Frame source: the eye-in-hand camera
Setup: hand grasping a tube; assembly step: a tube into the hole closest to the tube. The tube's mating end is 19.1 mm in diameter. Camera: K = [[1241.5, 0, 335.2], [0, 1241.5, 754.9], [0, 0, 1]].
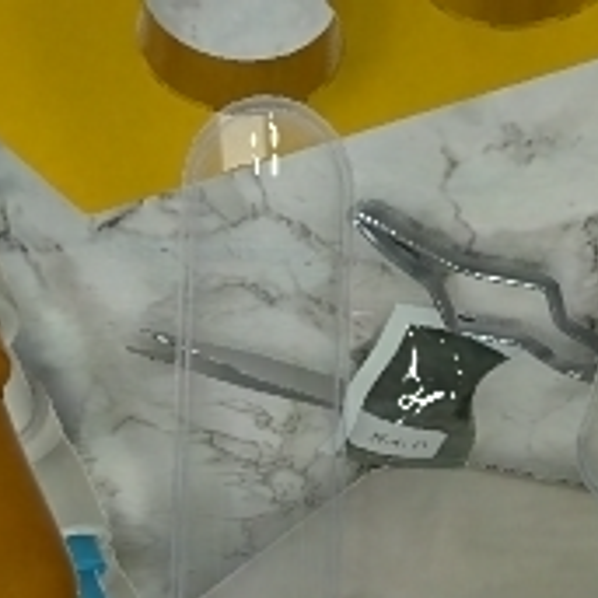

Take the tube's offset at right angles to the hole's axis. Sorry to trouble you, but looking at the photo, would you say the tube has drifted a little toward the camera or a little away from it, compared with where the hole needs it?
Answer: away
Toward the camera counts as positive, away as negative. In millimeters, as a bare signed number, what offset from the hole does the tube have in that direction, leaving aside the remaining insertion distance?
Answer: -4.7
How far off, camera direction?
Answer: 4.7 mm too far from the camera.
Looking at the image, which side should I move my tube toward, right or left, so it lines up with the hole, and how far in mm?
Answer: Left, 3.6 mm
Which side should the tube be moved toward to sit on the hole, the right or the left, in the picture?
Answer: left
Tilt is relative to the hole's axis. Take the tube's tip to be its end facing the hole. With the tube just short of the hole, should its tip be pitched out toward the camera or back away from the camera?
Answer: Back away from the camera
